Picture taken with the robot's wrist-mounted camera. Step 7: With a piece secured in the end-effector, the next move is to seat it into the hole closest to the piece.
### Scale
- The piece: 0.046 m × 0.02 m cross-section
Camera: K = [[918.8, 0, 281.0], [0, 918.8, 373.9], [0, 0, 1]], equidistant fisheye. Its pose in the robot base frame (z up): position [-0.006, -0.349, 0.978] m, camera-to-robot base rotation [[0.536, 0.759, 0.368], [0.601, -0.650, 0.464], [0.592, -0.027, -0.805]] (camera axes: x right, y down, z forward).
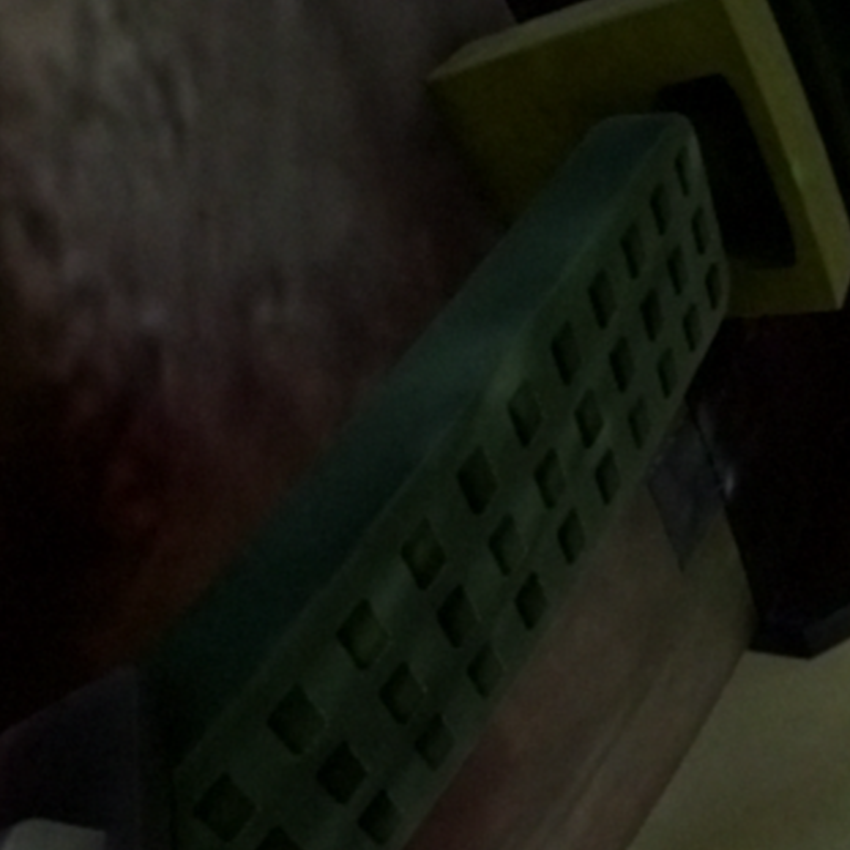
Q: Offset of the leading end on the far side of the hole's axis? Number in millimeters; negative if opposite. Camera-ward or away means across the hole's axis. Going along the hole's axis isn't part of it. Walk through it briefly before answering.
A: Leading end at (675,202), hole at (725,179)
Gap along the axis ≈ 13.5 mm
Pushed straight in, it lands at (695,168)
Its miss has a component of 6.4 px away from the camera
Scale that way ≈ 3.76 px/mm
Offset = 6.4 / 3.76 = 1.7 mm
Answer: 1.7
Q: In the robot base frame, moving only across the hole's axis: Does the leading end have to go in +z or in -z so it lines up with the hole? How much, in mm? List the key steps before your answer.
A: Move right ≈ 6.8 mm, along [0.73, 0.00, 0.68]
Move away from the camera ≈ -1.7 mm, along [0.68, 0.00, -0.73]
z: 6.8 × 0.68 + -1.7 × -0.73 = 5.9 mm
Answer: 5.9 mm +z
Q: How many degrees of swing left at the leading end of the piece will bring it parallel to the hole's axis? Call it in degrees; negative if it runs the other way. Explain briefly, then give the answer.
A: Leading end at (675,202)
50 mm back along its center line: (573,362)
If it were straight, that would be at (575,363)
The difference has a component of 1.9 px left
At about 5.97 px/mm, that's 1.9 / 5.97 = 0.3 mm
Its rear end leans asin(0.3 / 50) = 0° that way
Answer: 0
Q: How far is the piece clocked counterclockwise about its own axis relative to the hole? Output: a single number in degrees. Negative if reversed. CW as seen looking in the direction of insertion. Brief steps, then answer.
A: Across its leading end, its midline runs from (636,202) to (715,202)
Matched to the hole, that would run from (639,208) to (713,196)
So it's rolled about 9° clockwise
Answer: -9
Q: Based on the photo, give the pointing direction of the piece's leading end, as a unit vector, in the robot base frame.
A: [0.00, 1.00, 0.01]
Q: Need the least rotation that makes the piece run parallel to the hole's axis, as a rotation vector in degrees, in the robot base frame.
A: [0, 0, 0]
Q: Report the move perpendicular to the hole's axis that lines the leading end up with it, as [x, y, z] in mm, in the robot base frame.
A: [3.8, 0.0, 5.9]
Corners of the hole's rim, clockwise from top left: (640,92), (727,70), (802,266), (720,274)
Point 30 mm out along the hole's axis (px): (680,261)
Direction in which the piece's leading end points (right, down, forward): [0.61, -0.65, 0.46]
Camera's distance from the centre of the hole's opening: 20.0 cm
